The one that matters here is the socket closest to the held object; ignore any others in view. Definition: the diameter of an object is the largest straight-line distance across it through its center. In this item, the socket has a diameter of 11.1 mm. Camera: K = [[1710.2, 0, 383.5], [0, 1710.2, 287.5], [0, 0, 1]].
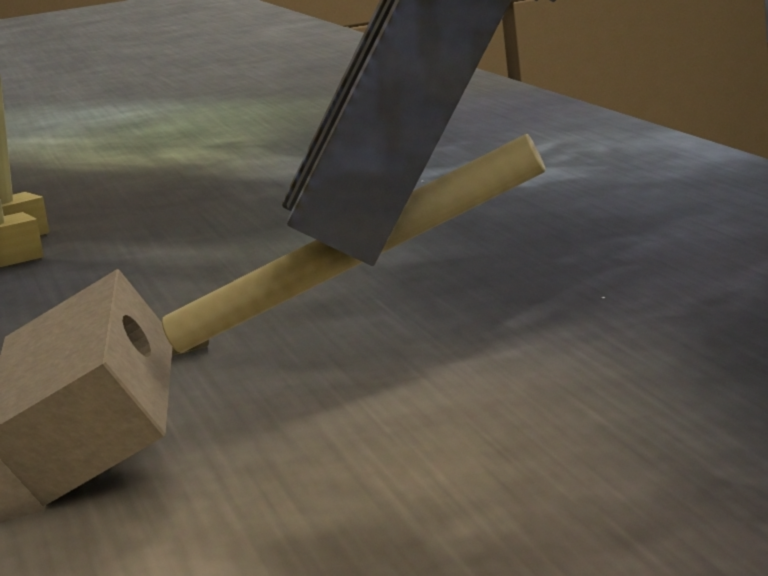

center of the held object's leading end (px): (171, 335)
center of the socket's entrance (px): (136, 335)
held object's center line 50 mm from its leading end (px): (363, 238)
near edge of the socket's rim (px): (129, 340)
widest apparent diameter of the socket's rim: 48 px
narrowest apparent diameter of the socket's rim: 16 px
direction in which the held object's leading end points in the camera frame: [-0.88, 0.43, 0.19]
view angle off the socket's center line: 71°
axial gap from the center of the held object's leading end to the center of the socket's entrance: 9.4 mm
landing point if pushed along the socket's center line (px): (138, 354)
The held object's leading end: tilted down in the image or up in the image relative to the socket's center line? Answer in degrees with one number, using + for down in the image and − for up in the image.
-4
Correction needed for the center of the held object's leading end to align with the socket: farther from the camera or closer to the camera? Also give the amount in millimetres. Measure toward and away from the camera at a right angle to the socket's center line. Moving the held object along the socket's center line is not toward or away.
farther, 5.8 mm
